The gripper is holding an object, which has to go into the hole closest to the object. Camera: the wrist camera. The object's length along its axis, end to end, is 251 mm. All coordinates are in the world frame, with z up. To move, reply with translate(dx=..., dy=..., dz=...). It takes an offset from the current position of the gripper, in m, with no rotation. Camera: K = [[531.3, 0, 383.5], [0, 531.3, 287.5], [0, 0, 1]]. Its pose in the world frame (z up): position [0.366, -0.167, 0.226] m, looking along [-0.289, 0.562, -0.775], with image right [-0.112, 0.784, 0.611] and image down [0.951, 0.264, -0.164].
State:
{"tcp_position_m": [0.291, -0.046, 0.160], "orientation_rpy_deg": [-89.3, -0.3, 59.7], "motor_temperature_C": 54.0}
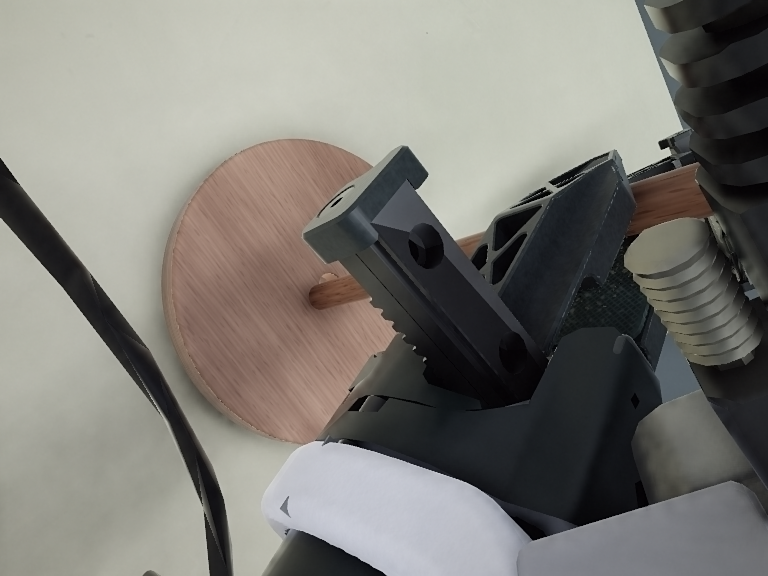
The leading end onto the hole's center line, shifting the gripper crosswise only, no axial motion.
translate(dx=-0.007, dy=0.005, dz=0.000)
